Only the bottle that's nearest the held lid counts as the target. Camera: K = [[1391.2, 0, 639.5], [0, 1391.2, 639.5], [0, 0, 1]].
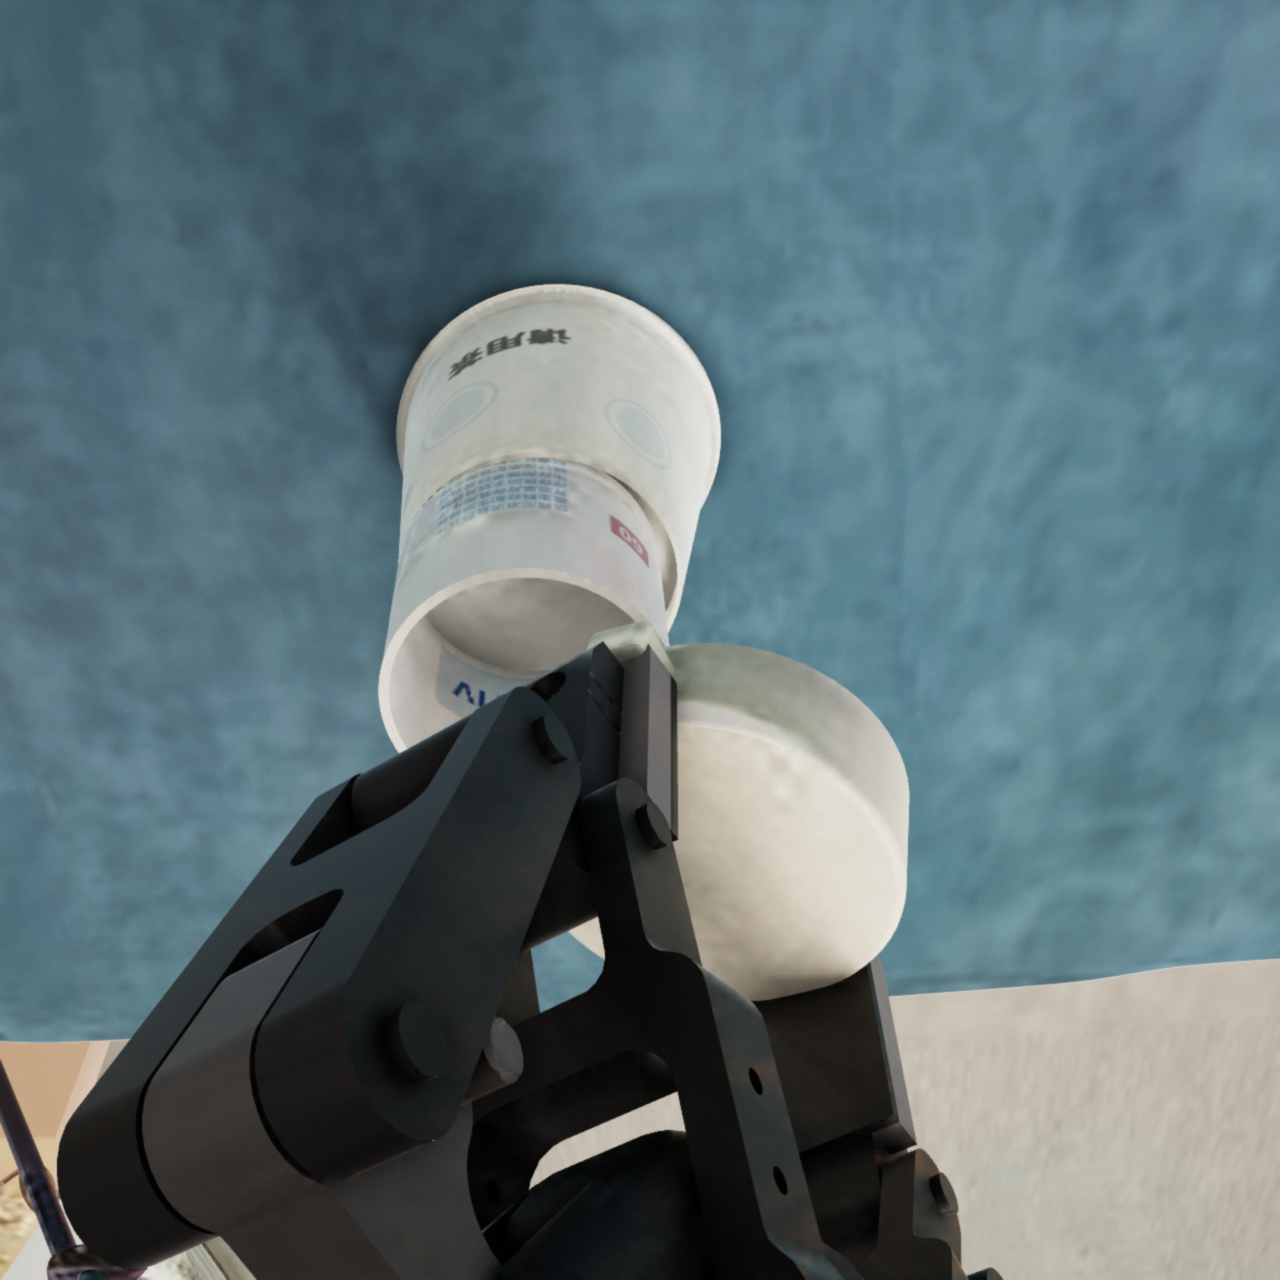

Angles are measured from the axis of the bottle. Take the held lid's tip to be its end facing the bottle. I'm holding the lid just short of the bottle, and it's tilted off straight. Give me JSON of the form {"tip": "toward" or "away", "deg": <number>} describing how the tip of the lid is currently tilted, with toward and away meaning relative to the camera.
{"tip": "toward", "deg": 5}
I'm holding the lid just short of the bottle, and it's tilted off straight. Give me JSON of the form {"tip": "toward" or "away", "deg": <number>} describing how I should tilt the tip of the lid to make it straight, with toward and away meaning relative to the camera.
{"tip": "away", "deg": 5}
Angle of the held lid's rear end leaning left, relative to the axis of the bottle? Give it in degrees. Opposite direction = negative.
16
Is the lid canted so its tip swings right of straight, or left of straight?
Right
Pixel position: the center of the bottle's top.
[527, 698]
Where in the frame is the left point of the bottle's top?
[378, 709]
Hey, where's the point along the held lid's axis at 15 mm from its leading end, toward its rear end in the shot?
[712, 855]
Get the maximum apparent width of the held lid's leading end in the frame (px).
357 px
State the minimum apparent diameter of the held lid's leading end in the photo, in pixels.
256 px
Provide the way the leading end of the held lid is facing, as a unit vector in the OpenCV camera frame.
[0.21, -0.60, 0.77]
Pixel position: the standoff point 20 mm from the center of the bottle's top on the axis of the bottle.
[525, 771]
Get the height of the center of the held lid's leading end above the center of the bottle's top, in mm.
25 mm
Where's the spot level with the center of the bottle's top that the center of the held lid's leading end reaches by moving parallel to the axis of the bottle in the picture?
[713, 692]
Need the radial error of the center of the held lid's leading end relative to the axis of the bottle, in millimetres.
31 mm
